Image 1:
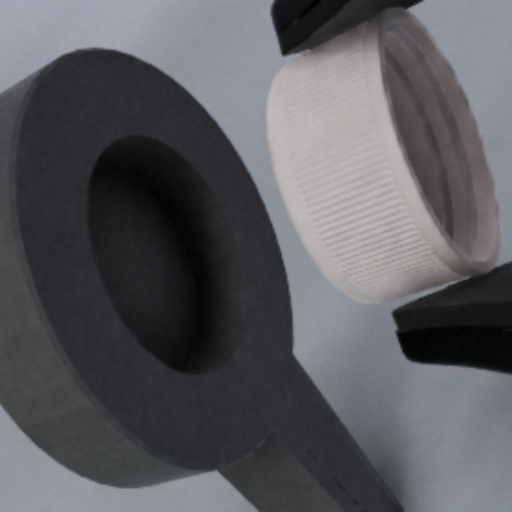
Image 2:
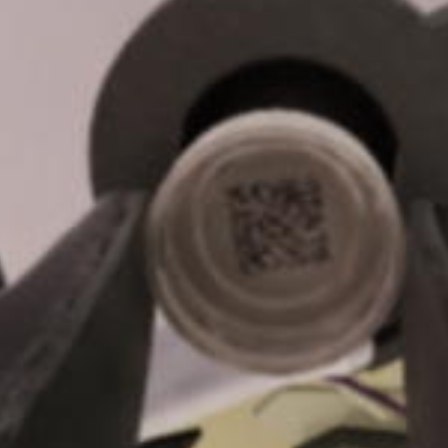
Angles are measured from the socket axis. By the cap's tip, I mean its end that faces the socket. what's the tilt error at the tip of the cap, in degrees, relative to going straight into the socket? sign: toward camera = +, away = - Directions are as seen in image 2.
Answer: -3°
